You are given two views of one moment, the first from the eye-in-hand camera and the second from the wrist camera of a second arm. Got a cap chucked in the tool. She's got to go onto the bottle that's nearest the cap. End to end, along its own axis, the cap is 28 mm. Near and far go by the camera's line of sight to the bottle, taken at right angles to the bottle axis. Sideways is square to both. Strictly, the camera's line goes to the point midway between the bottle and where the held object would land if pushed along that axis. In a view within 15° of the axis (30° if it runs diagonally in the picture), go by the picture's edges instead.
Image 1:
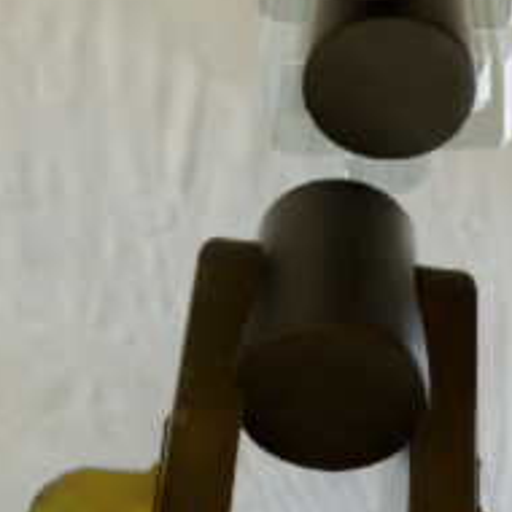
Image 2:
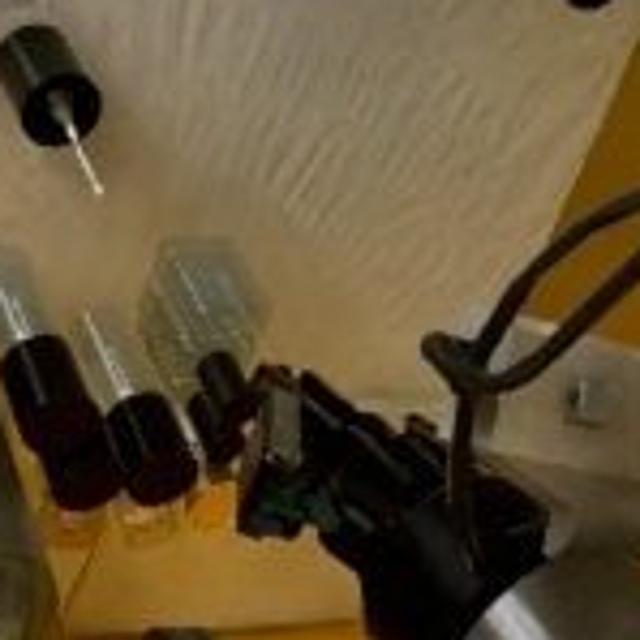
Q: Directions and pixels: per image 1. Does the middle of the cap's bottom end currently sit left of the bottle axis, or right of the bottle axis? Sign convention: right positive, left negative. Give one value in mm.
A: -6.0
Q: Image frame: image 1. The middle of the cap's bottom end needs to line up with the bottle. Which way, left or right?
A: Right
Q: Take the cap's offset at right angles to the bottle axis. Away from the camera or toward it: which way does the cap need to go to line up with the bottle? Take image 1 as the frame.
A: away
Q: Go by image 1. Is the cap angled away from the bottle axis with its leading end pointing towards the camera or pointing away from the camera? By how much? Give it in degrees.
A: Away, 10 deg
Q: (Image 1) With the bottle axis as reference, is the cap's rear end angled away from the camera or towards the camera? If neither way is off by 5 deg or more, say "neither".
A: Towards
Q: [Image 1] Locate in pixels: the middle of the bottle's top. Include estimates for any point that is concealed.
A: (387, 159)
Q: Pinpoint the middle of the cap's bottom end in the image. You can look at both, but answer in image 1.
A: (336, 249)
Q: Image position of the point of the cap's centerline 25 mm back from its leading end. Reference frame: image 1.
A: (330, 388)
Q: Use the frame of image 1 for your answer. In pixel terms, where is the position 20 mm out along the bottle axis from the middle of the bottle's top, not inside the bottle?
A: (387, 265)
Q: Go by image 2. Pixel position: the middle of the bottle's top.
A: (242, 345)
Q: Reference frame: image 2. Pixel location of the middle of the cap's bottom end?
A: (270, 378)
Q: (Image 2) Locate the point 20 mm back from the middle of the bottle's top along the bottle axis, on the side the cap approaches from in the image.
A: (260, 379)
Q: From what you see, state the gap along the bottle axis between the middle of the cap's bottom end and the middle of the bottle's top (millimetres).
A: 18.4 mm
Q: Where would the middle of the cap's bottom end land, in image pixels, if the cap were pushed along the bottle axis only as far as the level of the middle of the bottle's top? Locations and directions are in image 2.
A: (254, 348)
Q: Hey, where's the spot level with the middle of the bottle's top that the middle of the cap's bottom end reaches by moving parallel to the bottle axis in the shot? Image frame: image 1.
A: (342, 153)
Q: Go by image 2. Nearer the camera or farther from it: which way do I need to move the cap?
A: Nearer the camera.
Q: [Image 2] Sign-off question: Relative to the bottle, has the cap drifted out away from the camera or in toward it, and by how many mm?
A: Out away from the camera, 4.7 mm
